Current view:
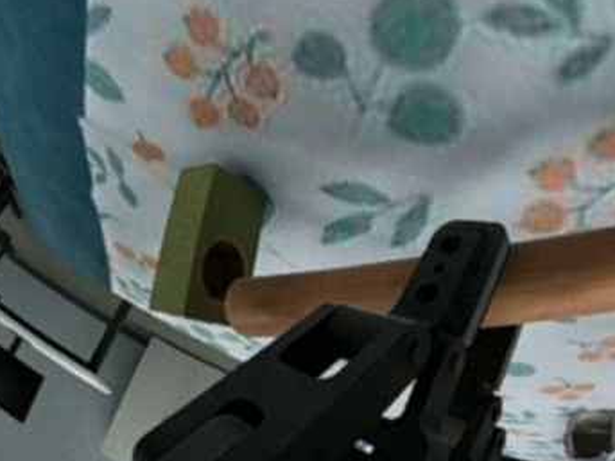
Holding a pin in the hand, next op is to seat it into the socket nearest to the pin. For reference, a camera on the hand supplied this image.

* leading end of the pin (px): (243, 307)
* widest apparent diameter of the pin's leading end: 58 px
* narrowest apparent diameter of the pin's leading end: 40 px
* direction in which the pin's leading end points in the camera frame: [-0.89, 0.17, 0.43]
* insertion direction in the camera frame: [-0.92, 0.04, 0.38]
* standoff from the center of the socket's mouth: 18.5 mm
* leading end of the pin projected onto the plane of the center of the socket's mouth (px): (215, 304)
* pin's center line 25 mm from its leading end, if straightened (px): (288, 311)
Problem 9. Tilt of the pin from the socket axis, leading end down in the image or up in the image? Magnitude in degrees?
7° down
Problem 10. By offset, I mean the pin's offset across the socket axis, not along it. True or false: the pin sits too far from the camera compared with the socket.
False
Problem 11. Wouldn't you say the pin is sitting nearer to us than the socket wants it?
Yes
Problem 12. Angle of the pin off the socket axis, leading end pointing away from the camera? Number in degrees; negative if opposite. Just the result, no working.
5
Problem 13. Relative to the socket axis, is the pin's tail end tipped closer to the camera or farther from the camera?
closer
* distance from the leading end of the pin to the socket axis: 16.4 mm
